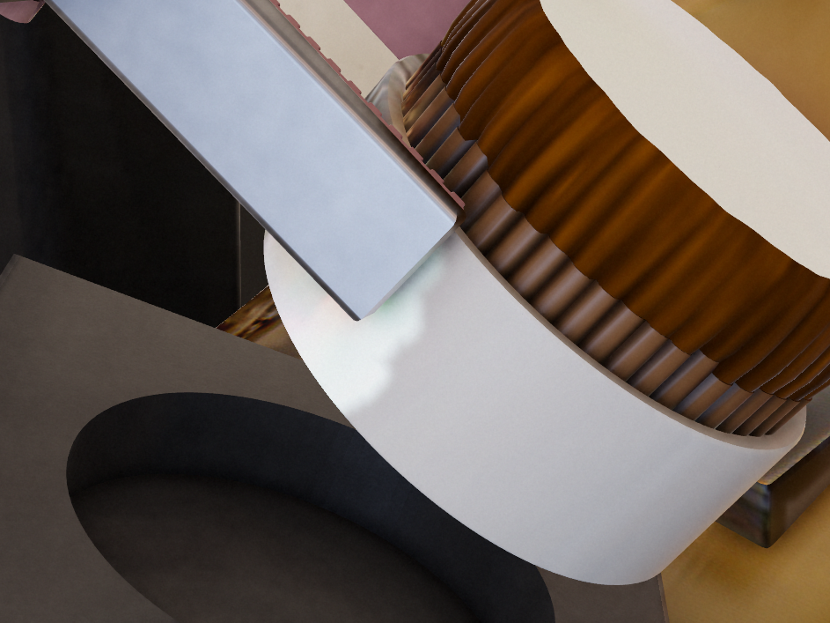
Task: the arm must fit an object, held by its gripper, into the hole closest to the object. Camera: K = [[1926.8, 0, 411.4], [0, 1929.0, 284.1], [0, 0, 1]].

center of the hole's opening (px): [316, 533]
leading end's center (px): [476, 376]
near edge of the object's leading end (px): [424, 497]
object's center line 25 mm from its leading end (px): [580, 265]
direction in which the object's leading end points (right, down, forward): [-0.61, 0.68, 0.40]
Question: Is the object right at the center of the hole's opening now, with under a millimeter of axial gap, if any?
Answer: no
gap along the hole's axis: 38.3 mm
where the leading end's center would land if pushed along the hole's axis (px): [386, 576]
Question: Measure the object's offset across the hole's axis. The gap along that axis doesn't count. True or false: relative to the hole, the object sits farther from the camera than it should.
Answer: False
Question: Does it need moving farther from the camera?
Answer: Yes.
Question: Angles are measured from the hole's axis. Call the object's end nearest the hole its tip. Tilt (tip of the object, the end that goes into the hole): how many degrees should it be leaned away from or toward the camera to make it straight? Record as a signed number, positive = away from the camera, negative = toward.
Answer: -4°
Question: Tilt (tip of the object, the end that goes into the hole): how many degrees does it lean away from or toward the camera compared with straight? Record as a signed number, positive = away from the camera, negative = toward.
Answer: 4°
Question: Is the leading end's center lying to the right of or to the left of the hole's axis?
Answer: right
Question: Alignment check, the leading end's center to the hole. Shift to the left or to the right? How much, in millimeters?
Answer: left, 13.3 mm
